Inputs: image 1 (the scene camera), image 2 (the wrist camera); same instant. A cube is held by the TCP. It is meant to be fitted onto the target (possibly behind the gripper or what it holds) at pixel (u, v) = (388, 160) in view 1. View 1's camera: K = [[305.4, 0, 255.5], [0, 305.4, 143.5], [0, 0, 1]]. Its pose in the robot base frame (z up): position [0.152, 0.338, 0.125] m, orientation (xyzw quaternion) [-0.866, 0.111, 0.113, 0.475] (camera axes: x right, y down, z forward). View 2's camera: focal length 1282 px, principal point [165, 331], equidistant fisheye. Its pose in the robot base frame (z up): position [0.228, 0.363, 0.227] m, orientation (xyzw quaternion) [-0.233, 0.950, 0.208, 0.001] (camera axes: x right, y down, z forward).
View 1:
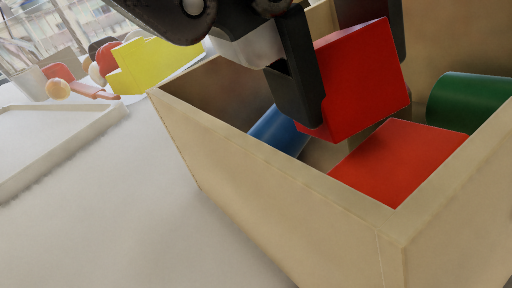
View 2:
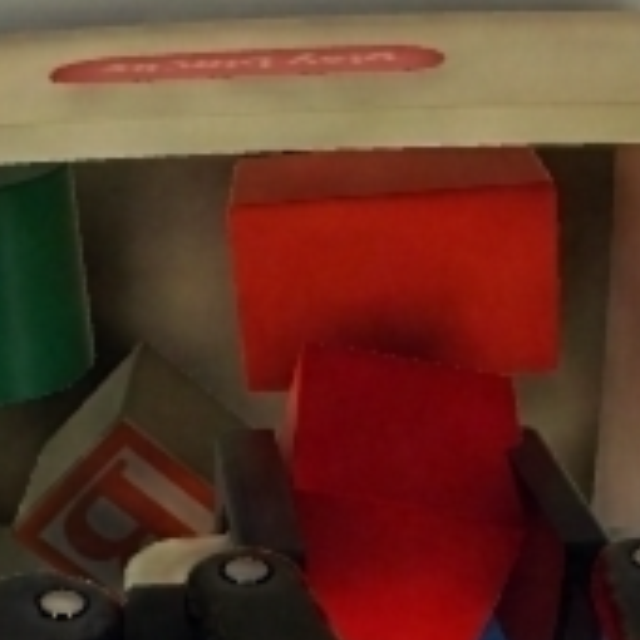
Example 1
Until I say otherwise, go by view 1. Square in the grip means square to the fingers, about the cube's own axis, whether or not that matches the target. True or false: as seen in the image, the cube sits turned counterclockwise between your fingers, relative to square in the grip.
False
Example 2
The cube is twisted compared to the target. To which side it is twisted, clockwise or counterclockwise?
Clockwise
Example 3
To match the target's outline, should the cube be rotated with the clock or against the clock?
against
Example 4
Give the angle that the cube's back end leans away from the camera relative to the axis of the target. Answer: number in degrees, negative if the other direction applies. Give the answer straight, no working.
12.0
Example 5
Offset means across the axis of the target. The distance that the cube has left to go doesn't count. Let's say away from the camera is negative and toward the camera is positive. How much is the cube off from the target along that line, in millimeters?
-13.2 mm
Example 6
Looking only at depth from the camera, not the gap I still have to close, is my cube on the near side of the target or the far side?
It's on the far side.
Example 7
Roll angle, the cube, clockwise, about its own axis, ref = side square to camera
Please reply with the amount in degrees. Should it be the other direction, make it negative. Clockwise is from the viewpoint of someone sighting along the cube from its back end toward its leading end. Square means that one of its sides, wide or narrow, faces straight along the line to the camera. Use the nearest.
-28.5
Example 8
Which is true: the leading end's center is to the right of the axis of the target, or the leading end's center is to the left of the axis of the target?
Left
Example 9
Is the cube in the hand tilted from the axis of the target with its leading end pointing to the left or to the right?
Right
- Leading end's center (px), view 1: [348, 119]
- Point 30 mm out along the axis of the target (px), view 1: [381, 78]
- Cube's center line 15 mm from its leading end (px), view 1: [335, 80]
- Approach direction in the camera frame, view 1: [0.30, 0.80, 0.52]
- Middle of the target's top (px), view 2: [399, 295]
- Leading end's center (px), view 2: [386, 432]
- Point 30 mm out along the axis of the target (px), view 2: [415, 384]
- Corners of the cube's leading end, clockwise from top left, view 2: [302, 336], [515, 374], [459, 517], [266, 486]
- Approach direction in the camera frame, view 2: [0.10, -0.39, 0.91]
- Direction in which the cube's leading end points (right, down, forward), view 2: [0.13, -0.61, 0.78]
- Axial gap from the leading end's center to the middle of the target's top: 10.1 mm
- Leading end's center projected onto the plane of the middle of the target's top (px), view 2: [382, 401]
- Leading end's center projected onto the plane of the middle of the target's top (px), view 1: [352, 141]
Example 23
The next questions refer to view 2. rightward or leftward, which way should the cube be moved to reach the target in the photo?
rightward
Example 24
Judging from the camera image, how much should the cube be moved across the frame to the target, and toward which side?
4.7 mm toward the right
